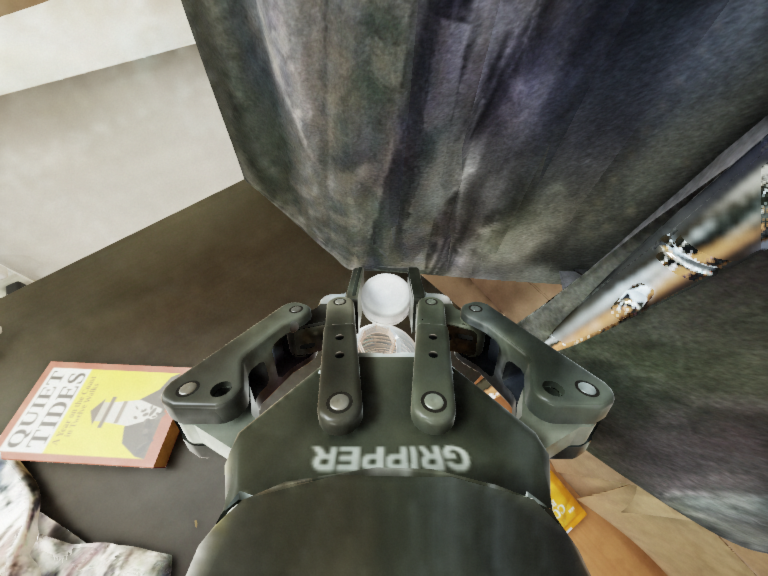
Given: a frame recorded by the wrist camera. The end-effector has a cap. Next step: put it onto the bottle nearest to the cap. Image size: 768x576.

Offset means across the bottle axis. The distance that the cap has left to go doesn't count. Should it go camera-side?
Yes.
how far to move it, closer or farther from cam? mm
closer, 15.0 mm
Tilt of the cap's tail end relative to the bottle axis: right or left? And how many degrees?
Right, 1°
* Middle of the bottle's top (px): (376, 340)
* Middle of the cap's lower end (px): (385, 304)
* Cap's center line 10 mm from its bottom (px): (386, 295)
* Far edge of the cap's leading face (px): (384, 283)
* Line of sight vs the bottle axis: 21°
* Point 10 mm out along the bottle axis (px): (375, 334)
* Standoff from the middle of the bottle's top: 18.9 mm
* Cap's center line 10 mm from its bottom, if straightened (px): (385, 295)
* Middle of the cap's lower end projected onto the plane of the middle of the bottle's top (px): (386, 317)
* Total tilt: 1°
